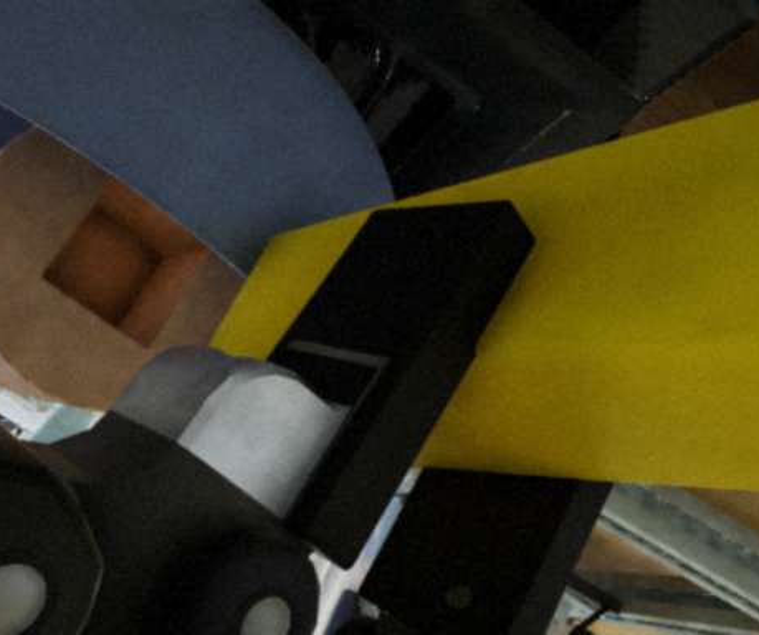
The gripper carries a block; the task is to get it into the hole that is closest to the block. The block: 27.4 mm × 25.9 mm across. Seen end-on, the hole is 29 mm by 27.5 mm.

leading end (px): x=287, y=348
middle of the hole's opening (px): x=133, y=260
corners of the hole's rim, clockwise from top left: x=118, y=168, x=213, y=247, x=148, y=351, x=39, y=276
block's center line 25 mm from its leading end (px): x=404, y=336
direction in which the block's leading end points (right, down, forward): [-0.72, 0.10, 0.69]
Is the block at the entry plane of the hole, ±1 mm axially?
no
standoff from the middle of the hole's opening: 53.1 mm
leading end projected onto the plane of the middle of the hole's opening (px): x=149, y=346
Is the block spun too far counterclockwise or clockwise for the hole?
Clockwise
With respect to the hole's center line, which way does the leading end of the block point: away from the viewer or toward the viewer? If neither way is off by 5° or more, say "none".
toward
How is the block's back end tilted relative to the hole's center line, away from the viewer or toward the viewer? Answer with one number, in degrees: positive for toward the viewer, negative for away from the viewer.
-6
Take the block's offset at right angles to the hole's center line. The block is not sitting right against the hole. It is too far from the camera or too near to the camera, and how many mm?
Too far from the camera, by 1.4 mm.
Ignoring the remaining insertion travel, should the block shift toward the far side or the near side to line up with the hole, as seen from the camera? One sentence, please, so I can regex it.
It should shift toward the near side.
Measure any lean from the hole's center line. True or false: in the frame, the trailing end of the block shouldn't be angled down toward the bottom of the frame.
False
